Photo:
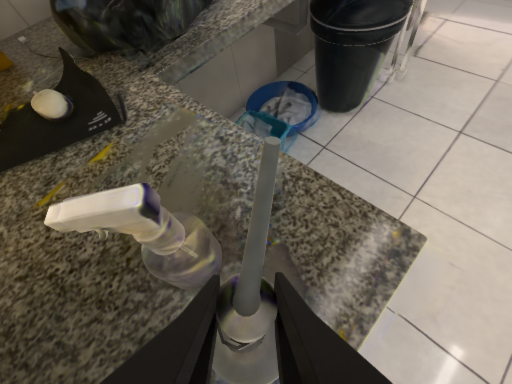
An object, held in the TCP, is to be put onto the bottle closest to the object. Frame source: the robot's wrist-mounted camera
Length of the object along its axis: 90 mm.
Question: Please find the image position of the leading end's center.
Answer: (246, 310)

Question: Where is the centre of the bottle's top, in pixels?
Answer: (237, 324)

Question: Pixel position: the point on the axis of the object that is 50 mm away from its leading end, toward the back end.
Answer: (247, 284)

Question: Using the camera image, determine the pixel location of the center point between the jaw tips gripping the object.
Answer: (247, 284)

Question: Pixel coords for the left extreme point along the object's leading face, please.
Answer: (218, 310)

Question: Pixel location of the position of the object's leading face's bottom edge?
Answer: (245, 342)

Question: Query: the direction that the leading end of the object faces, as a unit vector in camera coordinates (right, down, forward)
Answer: [-0.04, 0.56, 0.83]

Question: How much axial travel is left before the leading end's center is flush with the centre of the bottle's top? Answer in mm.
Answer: Can't tell exactly when looking along the axis: roughly 0 to 13 mm. A side view would help.

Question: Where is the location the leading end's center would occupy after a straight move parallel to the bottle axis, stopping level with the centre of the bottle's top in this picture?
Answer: (247, 311)

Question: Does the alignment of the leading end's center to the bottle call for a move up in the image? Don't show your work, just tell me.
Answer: no

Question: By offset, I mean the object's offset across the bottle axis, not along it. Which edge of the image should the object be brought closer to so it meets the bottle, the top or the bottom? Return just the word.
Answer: bottom

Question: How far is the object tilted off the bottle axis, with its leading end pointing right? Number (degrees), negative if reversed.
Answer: -9.5

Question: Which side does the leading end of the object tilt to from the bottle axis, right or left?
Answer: left

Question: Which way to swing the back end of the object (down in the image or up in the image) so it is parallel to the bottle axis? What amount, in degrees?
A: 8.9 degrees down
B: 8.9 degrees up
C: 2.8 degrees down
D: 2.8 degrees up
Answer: C

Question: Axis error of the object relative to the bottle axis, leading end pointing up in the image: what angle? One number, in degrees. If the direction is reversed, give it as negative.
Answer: -2.8

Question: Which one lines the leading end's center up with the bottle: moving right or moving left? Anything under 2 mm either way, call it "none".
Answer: left

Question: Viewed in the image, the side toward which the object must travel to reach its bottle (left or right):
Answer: Left
